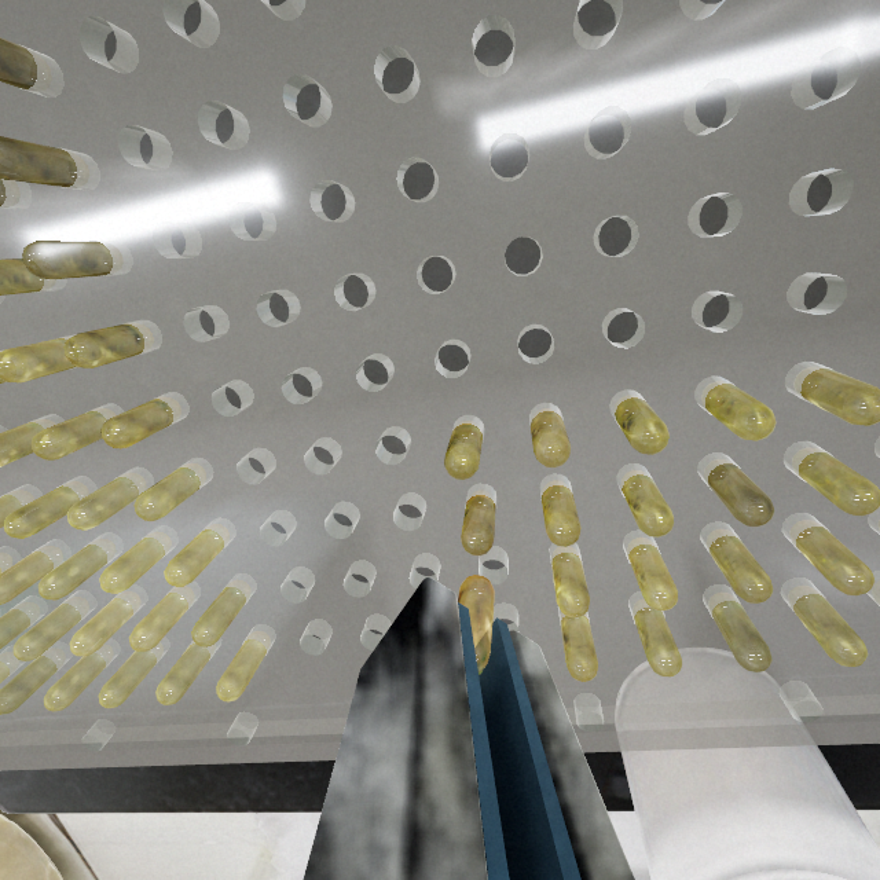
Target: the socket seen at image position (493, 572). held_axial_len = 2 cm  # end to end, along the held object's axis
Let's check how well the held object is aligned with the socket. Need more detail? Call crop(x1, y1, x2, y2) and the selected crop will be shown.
crop(350, 440, 630, 720)
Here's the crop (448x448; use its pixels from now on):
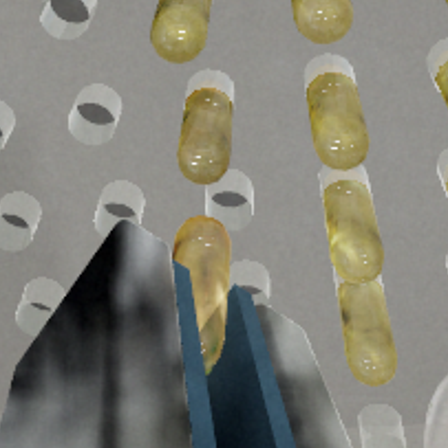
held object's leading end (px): (204, 225)
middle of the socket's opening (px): (228, 211)
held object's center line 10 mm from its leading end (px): (197, 292)
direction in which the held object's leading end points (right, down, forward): [0.13, -0.41, 0.90]
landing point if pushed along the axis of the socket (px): (211, 144)
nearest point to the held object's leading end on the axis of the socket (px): (224, 301)
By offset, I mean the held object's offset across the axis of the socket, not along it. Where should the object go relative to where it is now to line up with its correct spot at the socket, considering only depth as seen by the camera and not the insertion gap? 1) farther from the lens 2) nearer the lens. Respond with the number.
1
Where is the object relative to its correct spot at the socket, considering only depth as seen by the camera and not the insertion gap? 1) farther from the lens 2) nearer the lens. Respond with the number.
2
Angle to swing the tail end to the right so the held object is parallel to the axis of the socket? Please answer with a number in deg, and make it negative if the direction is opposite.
+0.4
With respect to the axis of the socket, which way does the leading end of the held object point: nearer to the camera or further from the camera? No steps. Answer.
nearer
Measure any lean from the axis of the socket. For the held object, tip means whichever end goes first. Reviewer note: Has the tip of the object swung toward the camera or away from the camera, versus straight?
The tip has swung 3.6° toward the camera.
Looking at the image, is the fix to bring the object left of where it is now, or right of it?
The fix is to bring it right.
